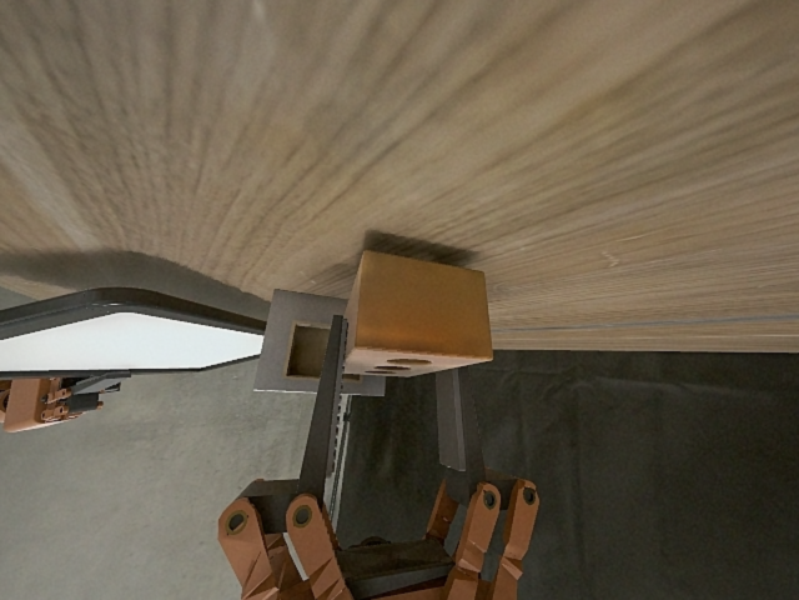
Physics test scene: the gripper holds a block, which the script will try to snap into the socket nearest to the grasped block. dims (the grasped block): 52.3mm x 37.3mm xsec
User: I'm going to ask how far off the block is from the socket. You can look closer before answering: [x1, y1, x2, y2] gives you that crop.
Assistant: [230, 200, 500, 470]
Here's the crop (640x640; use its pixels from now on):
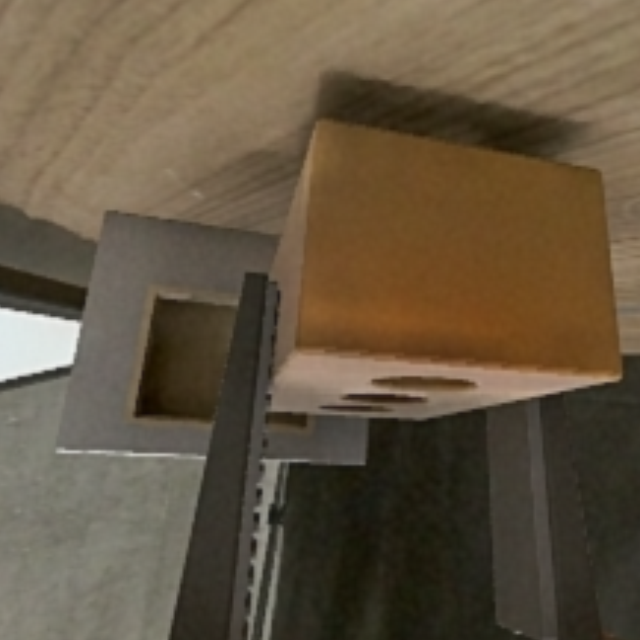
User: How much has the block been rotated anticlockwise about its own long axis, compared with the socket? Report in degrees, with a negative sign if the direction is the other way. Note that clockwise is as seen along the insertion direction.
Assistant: +1
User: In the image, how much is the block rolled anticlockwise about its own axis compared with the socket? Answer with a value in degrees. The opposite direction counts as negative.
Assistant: +1
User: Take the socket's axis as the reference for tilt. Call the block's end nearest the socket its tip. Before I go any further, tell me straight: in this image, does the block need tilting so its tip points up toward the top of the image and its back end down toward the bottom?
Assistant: Yes
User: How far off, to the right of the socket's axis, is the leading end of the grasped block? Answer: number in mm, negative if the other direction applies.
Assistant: +32.5
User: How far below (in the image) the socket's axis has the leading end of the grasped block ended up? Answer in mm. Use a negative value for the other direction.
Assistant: -2.0
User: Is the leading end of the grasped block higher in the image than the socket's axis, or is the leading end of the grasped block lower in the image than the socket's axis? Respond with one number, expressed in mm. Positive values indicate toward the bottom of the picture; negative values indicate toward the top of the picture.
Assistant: -2.0
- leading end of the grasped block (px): (344, 352)
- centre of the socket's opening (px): (232, 360)
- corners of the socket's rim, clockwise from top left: (156, 291), (319, 309), (306, 428), (132, 418)
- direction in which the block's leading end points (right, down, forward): [-0.29, 0.34, 0.90]
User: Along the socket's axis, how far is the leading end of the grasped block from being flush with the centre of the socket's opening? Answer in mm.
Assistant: Hard to tell when looking along the axis: roughly 26 to 49 mm. A look from the side would settle it.
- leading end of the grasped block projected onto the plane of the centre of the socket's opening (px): (325, 355)
